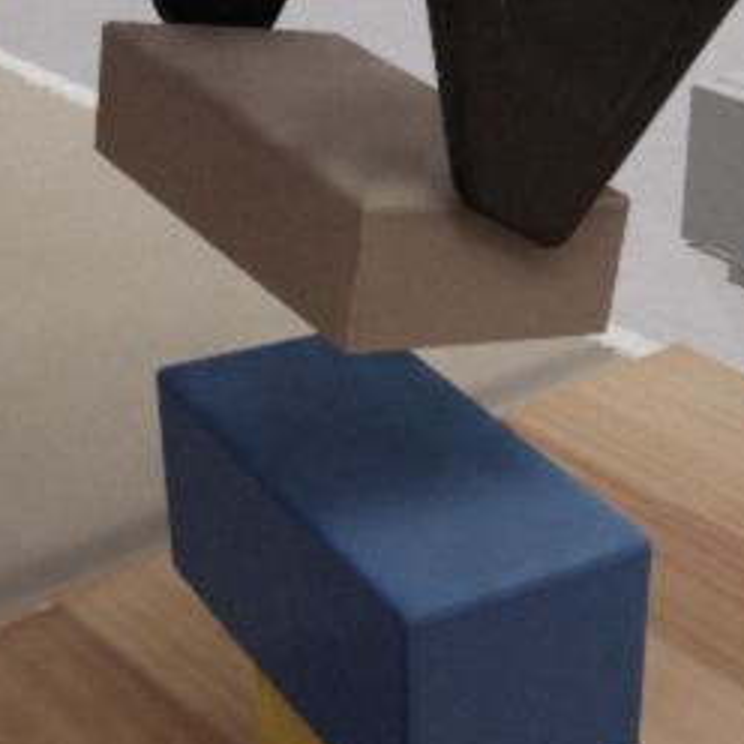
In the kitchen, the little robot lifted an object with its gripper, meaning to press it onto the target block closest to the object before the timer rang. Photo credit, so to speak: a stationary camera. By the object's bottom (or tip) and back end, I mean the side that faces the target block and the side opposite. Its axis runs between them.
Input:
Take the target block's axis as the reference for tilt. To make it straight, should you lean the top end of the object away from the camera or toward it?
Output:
toward

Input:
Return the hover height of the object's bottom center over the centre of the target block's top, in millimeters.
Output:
21.0 mm

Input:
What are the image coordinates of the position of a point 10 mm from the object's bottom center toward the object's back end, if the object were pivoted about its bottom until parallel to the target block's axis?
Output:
(330, 139)

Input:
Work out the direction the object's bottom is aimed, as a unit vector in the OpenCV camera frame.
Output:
[-0.18, 0.90, 0.41]

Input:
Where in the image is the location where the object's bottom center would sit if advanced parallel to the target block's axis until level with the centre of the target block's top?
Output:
(339, 417)

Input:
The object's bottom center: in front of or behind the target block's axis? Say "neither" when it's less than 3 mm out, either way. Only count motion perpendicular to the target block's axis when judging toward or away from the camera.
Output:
Behind

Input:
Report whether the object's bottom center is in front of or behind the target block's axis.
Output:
Behind

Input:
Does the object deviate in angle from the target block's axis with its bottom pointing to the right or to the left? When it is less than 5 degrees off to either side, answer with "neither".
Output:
Left

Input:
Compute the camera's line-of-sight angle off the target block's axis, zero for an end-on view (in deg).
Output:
61.5 degrees

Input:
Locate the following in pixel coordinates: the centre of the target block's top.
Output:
(386, 444)

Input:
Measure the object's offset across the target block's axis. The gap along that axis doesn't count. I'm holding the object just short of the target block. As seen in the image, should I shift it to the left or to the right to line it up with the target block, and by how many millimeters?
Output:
To the right, 4.8 mm

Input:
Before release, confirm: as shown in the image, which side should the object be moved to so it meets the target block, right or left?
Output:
Right

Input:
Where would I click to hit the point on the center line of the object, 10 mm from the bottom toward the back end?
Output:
(344, 138)

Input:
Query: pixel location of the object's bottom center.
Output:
(333, 234)
